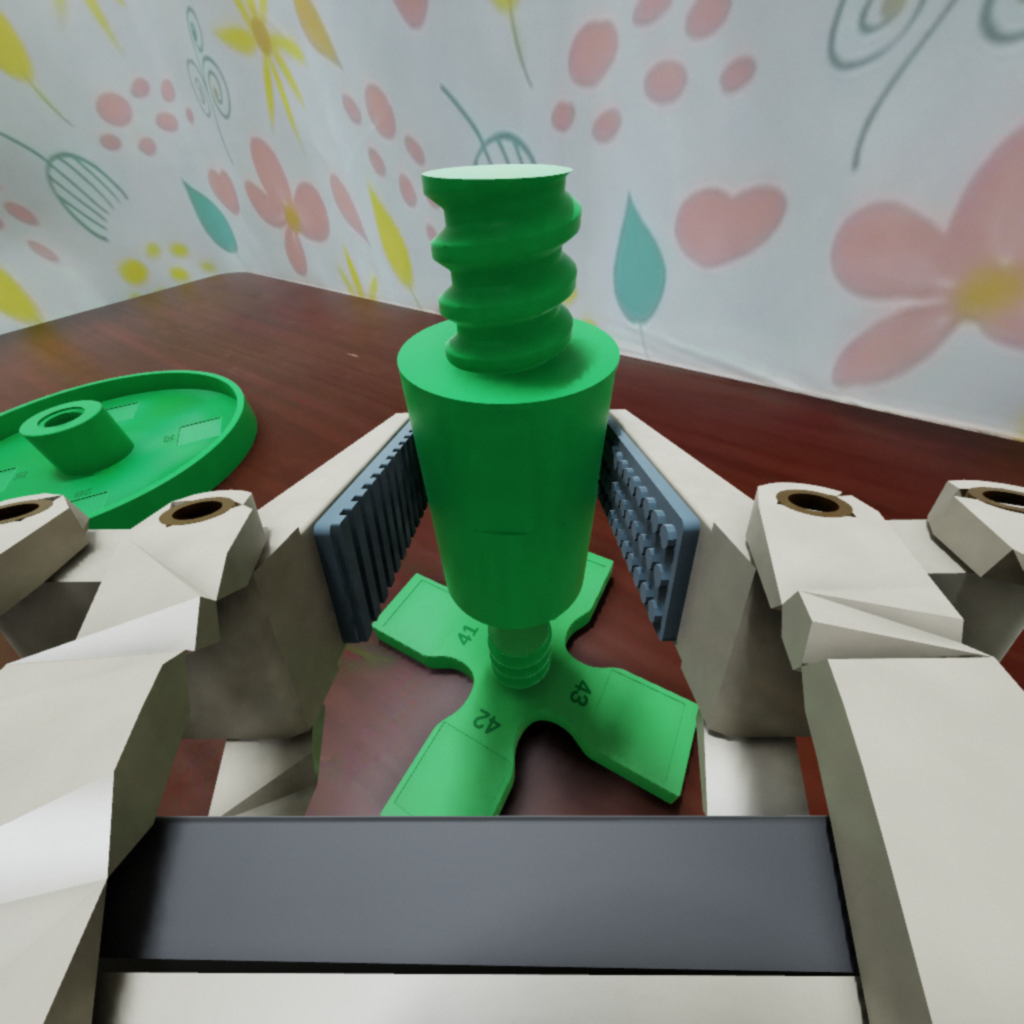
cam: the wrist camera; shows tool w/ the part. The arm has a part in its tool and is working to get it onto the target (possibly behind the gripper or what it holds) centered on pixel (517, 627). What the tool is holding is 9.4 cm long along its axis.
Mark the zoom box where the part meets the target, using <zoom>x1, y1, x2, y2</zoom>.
<zoom>290, 310, 710, 730</zoom>
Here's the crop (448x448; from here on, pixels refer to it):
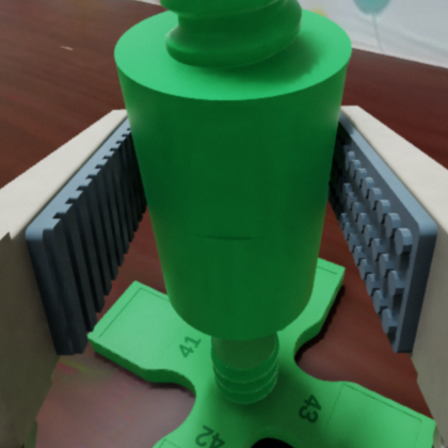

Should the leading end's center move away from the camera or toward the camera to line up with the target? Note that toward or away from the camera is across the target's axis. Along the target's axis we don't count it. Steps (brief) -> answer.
Leading end at (239, 274), target at (243, 338)
Gap along the axis ≈ 32.2 mm
Pushed straight on, it lands at (243, 333)
Its miss has a component of 5.1 px away from the camera
Scale that way ≈ 2.67 px/mm
Offset = 5.1 / 2.67 = 1.9 mm
=> Toward

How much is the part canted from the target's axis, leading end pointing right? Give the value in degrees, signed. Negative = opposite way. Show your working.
Leading end at (239, 274)
50 mm back along its center line: (235, 122)
If it were straight, that would be at (230, 124)
The difference has a component of 5.0 px right
At about 4.84 px/mm, that's 5.0 / 4.84 = 1.0 mm
Its top leans asin(1.0 / 50) = 1° that way, so its leading end points left
=> -1
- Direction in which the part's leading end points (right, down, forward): [0.02, 0.72, 0.69]
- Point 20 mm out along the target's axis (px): (240, 304)
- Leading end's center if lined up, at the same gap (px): (239, 279)
